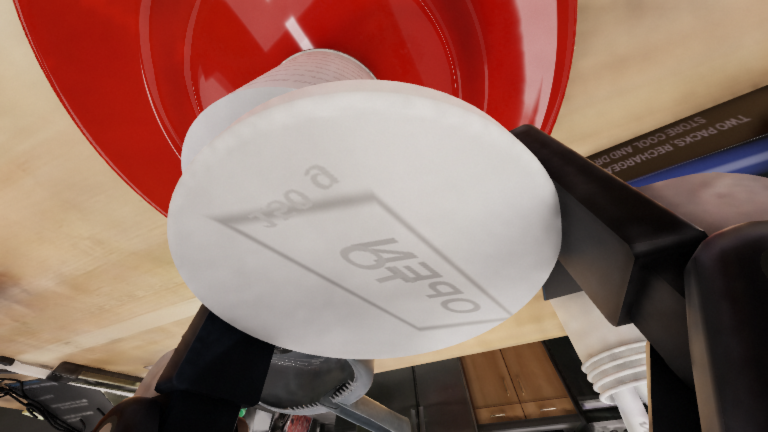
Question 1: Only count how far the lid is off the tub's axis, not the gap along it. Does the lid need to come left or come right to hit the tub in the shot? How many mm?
Left, 22 mm
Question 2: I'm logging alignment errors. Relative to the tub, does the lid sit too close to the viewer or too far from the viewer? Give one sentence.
It sits too close to the viewer.
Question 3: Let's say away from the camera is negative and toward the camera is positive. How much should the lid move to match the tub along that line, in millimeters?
-10 mm
